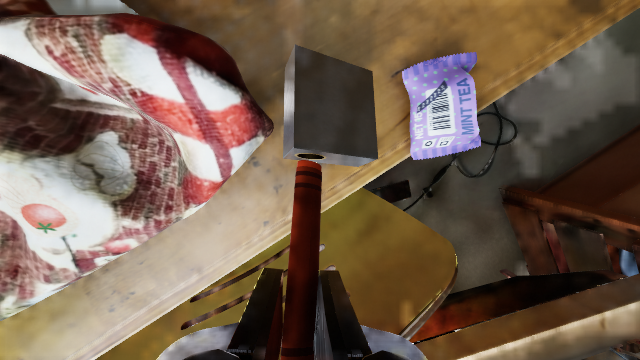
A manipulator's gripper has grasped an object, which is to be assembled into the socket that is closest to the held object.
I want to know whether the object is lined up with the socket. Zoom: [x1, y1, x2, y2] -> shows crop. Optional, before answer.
[270, 110, 410, 250]
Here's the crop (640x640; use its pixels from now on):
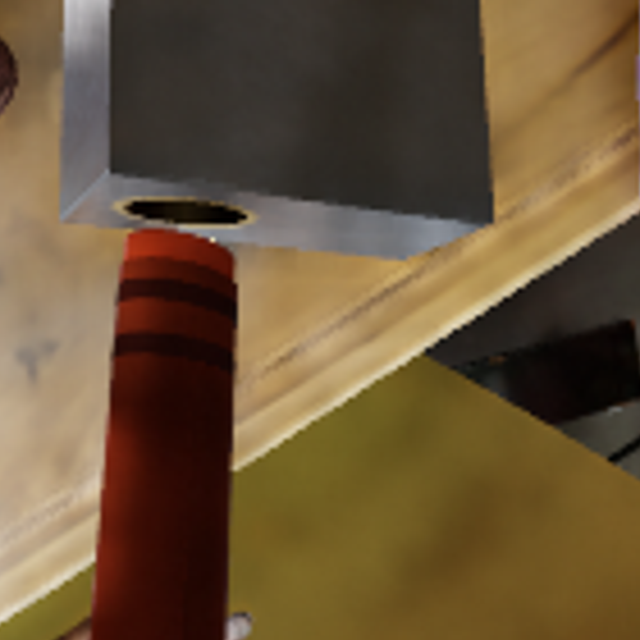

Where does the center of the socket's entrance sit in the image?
[186, 213]

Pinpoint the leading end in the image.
[181, 245]

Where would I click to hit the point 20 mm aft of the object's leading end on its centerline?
[170, 450]

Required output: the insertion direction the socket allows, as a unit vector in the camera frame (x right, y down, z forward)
[-0.01, -0.98, 0.19]

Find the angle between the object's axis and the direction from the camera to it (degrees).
64

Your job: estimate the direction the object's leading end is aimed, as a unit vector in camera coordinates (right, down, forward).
[0.03, -0.92, 0.38]

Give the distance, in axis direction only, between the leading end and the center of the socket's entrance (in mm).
4

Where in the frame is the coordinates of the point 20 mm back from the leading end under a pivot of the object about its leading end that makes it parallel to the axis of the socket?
[182, 457]

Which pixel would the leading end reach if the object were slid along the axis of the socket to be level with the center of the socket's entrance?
[181, 203]

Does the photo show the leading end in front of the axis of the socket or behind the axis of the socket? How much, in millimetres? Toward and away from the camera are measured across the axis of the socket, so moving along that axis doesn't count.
3 mm in front

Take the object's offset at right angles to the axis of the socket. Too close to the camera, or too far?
Too close.

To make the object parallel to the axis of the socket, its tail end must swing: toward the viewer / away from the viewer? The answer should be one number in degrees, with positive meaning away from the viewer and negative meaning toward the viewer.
11

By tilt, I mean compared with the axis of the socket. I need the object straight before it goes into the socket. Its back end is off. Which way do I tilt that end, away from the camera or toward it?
Away from the camera.

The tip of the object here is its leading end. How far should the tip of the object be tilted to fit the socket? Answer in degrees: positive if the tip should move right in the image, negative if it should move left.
-3°
